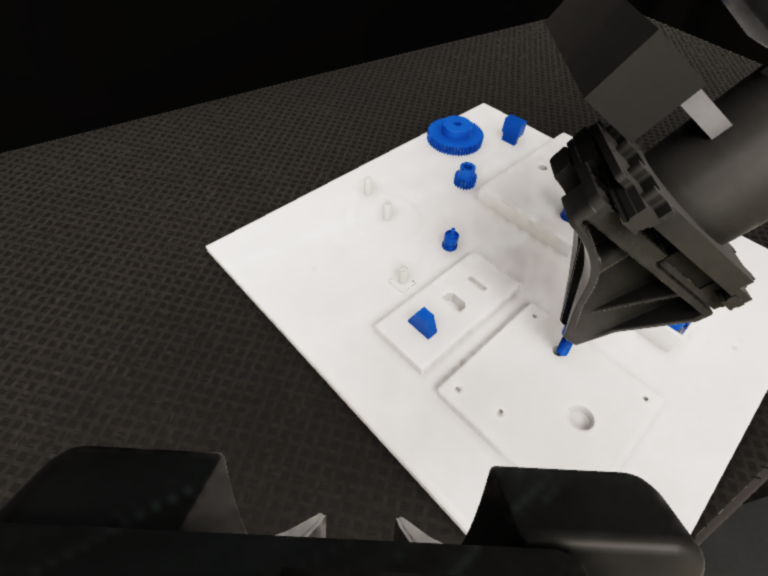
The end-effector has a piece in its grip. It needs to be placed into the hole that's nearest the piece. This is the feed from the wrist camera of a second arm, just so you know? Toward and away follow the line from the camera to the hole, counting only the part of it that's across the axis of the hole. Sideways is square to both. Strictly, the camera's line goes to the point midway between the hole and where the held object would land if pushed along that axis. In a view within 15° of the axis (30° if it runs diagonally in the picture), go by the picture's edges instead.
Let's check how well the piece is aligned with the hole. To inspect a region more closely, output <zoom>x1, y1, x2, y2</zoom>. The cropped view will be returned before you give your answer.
<zoom>520, 310, 620, 410</zoom>
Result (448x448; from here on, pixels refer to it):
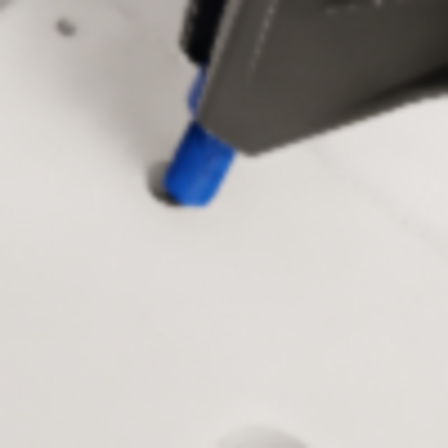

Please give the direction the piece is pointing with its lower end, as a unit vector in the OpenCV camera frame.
[0.00, 0.70, 0.71]

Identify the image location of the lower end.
x=188, y=187

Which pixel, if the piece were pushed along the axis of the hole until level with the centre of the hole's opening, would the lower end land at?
x=176, y=204

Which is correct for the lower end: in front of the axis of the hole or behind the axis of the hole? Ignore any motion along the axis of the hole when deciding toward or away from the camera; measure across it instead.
in front

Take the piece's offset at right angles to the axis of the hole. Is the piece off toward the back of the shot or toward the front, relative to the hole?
Toward the front

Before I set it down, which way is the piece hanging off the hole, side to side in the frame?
Right

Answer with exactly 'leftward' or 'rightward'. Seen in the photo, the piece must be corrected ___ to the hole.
leftward

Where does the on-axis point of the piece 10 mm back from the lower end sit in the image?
x=207, y=149

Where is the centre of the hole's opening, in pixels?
x=171, y=183
